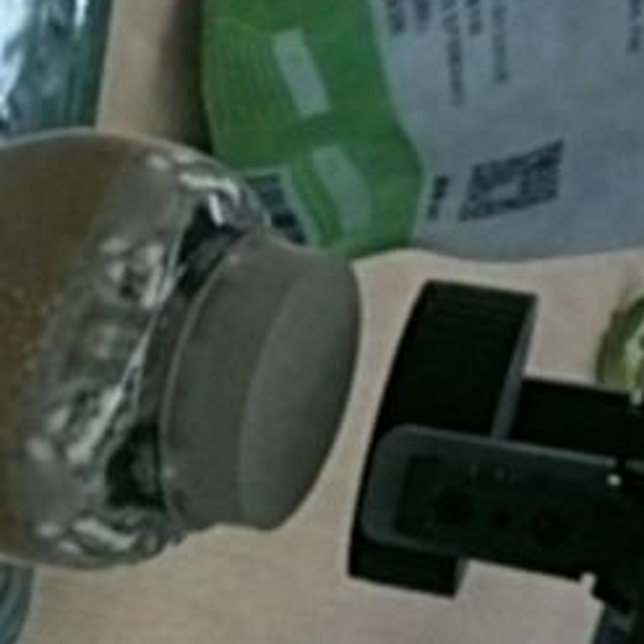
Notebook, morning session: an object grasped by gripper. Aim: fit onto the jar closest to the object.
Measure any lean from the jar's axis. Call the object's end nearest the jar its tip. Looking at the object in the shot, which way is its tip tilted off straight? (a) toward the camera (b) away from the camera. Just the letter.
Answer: a
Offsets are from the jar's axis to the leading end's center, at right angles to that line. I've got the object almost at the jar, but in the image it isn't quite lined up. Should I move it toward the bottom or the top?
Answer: top
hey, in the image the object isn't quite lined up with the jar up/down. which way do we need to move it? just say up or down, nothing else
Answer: up
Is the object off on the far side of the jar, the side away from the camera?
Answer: Yes
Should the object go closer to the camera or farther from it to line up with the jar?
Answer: Closer
